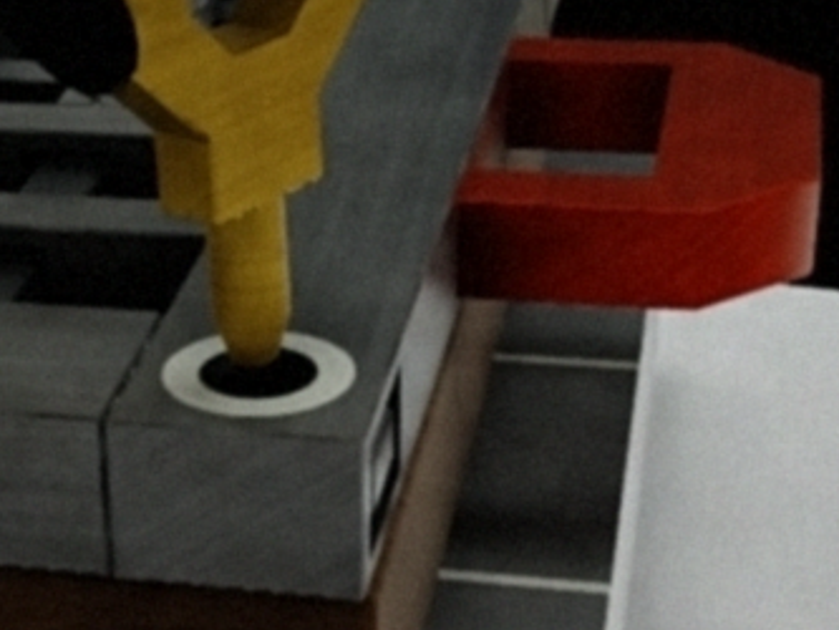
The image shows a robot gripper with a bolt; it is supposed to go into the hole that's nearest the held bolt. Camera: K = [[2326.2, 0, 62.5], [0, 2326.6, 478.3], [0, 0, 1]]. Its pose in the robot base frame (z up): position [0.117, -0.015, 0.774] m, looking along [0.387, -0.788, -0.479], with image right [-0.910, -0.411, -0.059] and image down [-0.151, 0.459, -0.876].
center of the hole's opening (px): [258, 372]
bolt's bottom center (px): [254, 358]
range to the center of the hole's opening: 18.2 cm
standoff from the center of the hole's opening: 1.6 mm
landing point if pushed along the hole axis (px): [255, 377]
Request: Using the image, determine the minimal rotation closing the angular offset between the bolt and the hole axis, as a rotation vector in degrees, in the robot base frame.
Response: [0, -3, 0]
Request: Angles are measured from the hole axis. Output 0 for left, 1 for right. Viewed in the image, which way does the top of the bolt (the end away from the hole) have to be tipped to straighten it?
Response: 1
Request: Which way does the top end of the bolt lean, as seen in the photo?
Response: Left
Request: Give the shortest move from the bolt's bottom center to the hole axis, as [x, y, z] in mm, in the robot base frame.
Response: [0.1, -0.9, 0.0]
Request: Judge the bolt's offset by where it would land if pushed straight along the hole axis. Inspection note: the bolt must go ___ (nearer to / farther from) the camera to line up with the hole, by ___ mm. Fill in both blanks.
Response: Farther from, 0.9 mm
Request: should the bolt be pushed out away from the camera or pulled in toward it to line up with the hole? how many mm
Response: pushed out away from the camera, 0.9 mm
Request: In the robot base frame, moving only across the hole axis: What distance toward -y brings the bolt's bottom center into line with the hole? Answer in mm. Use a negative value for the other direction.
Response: 0.9
